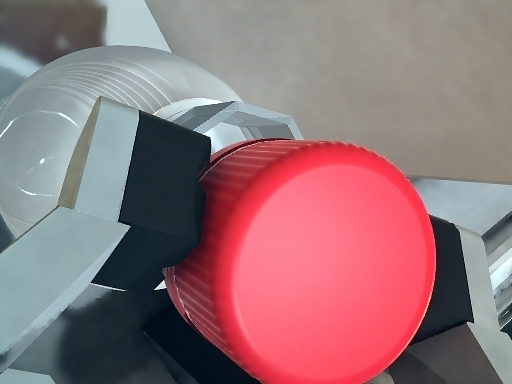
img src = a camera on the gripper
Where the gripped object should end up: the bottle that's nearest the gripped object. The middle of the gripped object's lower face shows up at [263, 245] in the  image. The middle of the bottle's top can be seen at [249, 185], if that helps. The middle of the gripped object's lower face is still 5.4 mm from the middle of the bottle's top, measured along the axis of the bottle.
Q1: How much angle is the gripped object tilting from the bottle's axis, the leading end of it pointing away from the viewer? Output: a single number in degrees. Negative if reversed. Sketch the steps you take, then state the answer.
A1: If it were straight, the gripped object would be seen about 30° from end-on
It's seen about 25° from end-on
Its back end leans 30 - 25 = 5° toward the viewer, so its leading end points away from the viewer
Final answer: 5
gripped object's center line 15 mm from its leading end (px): [312, 262]
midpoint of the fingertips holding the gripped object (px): [285, 183]
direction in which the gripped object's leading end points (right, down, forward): [-0.39, -0.07, 0.92]
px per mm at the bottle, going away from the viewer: 5.7
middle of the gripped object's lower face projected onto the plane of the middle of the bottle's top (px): [247, 239]
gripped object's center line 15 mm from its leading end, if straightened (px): [319, 263]
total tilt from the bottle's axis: 4°
